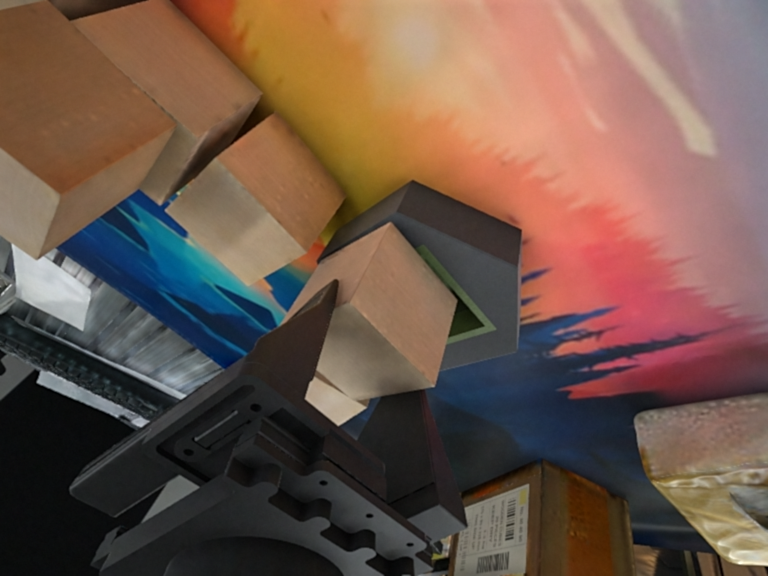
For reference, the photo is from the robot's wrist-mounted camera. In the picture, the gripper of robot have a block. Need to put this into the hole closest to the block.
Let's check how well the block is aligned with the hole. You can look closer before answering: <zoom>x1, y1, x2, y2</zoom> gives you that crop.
<zoom>210, 90, 530, 410</zoom>
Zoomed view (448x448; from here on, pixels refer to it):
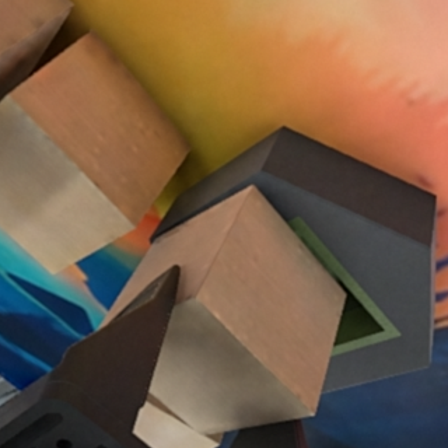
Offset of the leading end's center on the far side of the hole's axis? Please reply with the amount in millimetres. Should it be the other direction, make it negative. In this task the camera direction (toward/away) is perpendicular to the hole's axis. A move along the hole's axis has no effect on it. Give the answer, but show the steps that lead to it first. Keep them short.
Leading end at [248, 265], hole at [289, 304]
Gap along the axis ≈ 2.3 mm
Pushed straight in, it lands at [250, 261]
Its miss has a component of 25.5 px to the near side
Scale that way ≈ 1.61 px/mm
Offset = 25.5 / 1.61 = 15.8 mm
Final answer: -15.8
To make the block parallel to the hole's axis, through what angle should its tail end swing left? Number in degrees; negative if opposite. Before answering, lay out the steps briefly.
Leading end at [248, 265]
50 mm back along its center line: [206, 359]
If it were straight, that would be at [207, 359]
The difference has a component of 0.9 px left
At about 2.83 px/mm, that's 0.9 / 2.83 = 0.3 mm
Its tail end leans asin(0.3 / 50) = 0° that way
Final answer: 0
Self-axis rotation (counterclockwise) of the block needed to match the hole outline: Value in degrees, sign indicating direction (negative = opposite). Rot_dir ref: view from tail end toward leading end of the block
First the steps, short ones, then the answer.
Across its leading end, its midline runs from [200, 213] to [292, 312]
Matched to the hole, that would run from [199, 214] to [293, 312]
So it's rolled about 1° clockwise
Final answer: 1
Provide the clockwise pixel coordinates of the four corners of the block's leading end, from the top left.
[155, 238], [253, 183], [346, 294], [245, 328]
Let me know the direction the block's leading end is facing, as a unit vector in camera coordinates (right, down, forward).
[0.31, -0.68, 0.67]
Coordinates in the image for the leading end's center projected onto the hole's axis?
[288, 308]
